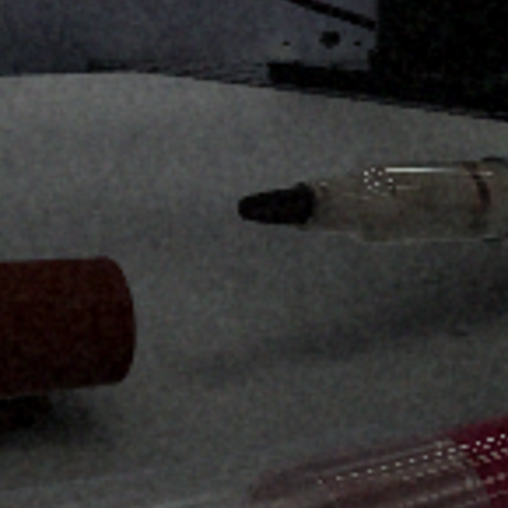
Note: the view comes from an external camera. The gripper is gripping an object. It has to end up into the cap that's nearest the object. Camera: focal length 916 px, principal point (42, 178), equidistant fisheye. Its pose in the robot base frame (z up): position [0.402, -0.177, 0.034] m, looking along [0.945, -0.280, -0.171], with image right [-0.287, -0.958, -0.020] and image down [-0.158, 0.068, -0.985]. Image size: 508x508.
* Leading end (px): (239, 208)
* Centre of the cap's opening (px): (112, 320)
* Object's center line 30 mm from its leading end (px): (456, 201)
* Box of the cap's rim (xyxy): [94, 266, 132, 373]
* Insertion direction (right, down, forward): [-0.96, 0.04, -0.28]
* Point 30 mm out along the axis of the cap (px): (393, 288)
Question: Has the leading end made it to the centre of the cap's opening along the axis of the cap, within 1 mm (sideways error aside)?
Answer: No
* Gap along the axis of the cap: 12.4 mm
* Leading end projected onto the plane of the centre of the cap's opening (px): (110, 216)
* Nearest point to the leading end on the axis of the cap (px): (240, 307)
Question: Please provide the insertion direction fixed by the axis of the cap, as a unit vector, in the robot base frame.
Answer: [0.00, 1.00, 0.03]
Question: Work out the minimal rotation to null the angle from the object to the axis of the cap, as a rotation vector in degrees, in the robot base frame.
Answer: [-3, 0, -7]
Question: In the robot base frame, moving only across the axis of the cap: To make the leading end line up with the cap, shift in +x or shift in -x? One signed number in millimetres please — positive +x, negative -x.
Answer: -1.2
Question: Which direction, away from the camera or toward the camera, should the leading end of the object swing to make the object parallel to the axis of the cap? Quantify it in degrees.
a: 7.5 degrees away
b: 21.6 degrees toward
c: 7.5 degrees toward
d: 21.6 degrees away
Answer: a
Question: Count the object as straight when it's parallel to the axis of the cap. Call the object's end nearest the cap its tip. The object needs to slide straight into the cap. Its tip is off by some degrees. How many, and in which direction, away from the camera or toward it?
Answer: 7.5 degrees, toward the camera.
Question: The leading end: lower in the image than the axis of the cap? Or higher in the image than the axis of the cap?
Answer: Higher
